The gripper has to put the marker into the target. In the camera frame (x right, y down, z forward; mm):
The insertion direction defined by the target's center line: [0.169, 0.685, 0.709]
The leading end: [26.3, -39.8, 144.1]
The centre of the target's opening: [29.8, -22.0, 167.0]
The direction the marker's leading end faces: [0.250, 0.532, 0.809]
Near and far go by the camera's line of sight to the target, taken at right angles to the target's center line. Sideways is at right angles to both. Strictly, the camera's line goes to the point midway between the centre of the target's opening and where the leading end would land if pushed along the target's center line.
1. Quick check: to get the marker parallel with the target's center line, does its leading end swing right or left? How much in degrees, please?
left, 4°
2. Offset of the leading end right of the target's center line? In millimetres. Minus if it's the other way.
2
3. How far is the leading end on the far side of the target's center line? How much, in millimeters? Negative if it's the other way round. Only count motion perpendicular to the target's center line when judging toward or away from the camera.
-3
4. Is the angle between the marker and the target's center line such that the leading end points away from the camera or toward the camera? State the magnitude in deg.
away, 11°
